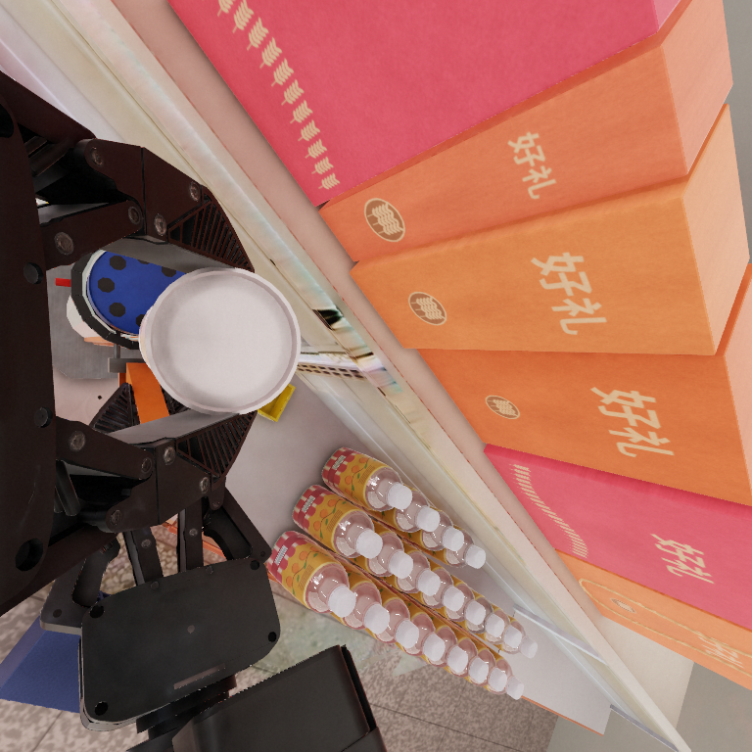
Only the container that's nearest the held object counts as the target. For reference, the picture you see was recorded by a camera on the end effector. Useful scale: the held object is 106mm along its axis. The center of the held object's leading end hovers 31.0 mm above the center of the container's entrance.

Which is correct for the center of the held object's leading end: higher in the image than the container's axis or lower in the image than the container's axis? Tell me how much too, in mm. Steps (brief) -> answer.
Leading end at (194, 340), container at (144, 290)
Gap along the axis ≈ 31.0 mm
Pushed straight in, it lands at (182, 340)
Its miss has a component of 48.6 px down in the image
Scale that way ≈ 1.5 px/mm
Offset = 48.6 / 1.5 = 32.4 mm
Answer: lower, 32.4 mm
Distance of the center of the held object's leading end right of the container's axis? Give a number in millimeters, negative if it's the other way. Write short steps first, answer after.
Leading end at (194, 340), container at (144, 290)
Gap along the axis ≈ 31.0 mm
Pushed straight in, it lands at (182, 340)
Its miss has a component of 35.7 px right
Scale that way ≈ 1.64 px/mm
Offset = 35.7 / 1.64 = 21.8 mm
Answer: 21.8
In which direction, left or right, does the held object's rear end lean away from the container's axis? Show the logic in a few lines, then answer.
Leading end at (194, 340)
50 mm back along its center line: (207, 341)
If it were straight, that would be at (219, 340)
The difference has a component of 11.5 px left
At about 1.93 px/mm, that's 11.5 / 1.93 = 6.0 mm
Its rear end leans asin(6.0 / 50) = 7° that way, so its leading end points right
Answer: left
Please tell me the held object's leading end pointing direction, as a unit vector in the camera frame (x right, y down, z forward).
[-0.51, -0.08, 0.85]
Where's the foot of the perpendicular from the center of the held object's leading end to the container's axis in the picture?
(153, 285)
